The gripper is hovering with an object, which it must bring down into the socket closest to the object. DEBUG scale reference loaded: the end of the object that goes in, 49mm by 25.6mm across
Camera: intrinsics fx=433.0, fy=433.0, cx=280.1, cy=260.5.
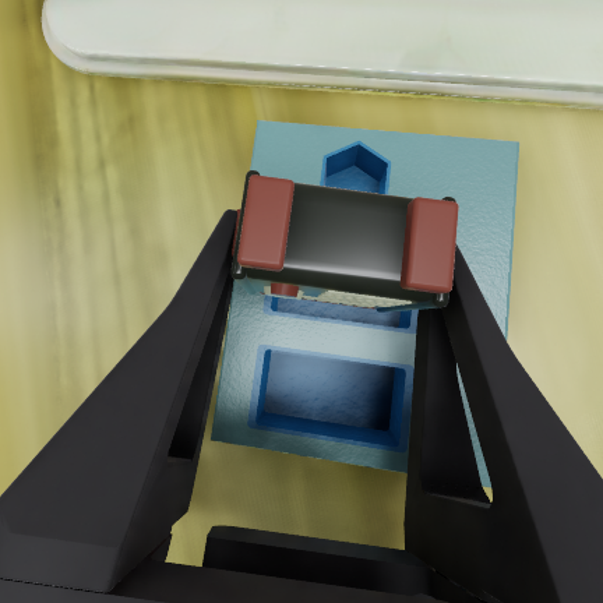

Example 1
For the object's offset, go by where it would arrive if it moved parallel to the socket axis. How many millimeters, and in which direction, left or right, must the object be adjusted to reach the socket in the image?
8.4 mm, right
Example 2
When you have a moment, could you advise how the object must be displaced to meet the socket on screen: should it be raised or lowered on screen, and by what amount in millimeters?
Lowered, 5.3 mm
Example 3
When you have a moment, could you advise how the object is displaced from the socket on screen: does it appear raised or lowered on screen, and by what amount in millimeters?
Raised, 5.3 mm
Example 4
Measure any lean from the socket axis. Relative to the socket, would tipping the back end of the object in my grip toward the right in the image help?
No
